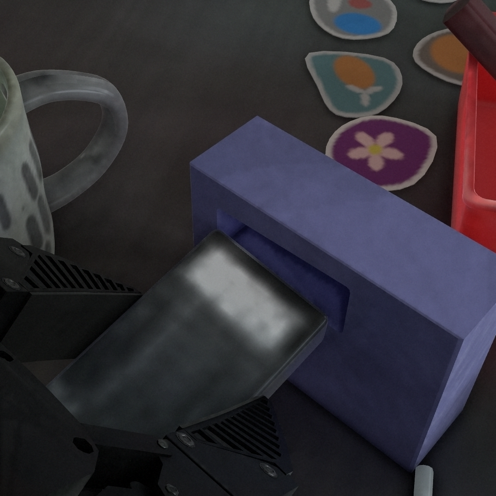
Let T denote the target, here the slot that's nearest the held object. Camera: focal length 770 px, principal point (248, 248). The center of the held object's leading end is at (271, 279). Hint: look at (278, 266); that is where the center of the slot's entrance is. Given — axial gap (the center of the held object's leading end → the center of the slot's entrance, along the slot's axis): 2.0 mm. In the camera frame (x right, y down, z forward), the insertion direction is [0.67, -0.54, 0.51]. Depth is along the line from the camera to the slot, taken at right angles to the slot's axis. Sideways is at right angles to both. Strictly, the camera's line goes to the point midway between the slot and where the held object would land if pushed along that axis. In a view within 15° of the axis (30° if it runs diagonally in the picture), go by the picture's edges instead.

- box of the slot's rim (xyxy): [216, 209, 349, 332]
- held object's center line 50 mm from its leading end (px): (171, 379)
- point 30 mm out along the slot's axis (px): (219, 317)
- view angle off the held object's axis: 71°
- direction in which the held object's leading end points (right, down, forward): [0.68, -0.66, 0.33]
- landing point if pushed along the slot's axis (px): (275, 276)
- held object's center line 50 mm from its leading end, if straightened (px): (170, 366)

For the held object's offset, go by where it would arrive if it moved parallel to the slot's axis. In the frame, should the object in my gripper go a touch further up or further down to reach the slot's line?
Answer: up

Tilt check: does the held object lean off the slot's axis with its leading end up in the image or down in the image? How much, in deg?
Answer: up, 4°

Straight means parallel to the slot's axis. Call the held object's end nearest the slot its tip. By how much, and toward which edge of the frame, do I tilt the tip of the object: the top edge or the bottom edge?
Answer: 4° toward the bottom edge

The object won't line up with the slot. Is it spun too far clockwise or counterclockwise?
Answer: It's spun 10° too far clockwise.

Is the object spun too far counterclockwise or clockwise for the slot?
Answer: Clockwise

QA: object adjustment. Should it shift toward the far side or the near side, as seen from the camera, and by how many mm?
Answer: Near side, 5.8 mm

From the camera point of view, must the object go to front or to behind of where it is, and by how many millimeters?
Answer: To front, 5.8 mm

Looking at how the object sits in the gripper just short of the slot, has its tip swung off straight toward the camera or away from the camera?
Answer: Its tip has swung 11° toward the camera.
